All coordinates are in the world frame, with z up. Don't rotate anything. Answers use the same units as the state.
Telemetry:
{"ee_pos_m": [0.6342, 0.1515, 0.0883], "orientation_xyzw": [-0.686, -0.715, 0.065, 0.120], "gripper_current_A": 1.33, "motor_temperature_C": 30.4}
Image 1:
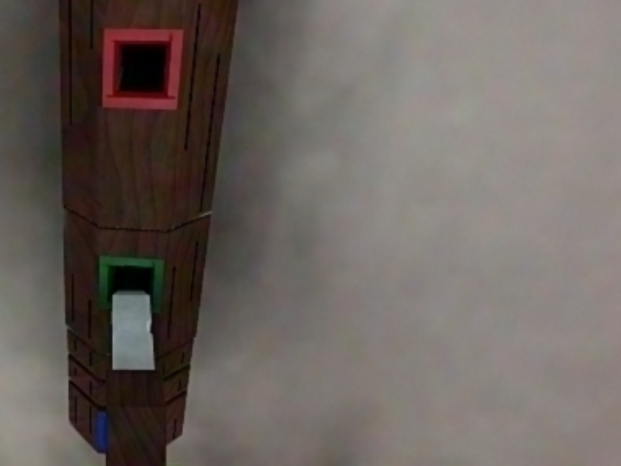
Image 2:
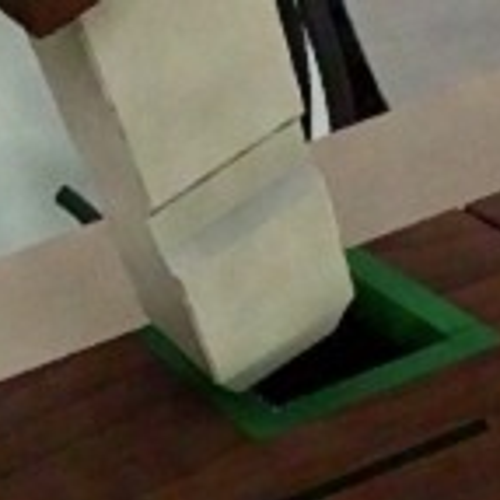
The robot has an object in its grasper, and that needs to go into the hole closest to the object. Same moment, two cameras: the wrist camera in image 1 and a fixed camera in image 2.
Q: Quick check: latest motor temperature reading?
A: 30.4 C
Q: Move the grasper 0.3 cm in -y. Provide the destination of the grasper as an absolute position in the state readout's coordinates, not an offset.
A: [0.6342, 0.1485, 0.0883]
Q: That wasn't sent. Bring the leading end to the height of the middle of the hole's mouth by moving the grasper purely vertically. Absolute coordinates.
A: [0.6342, 0.1515, 0.0868]
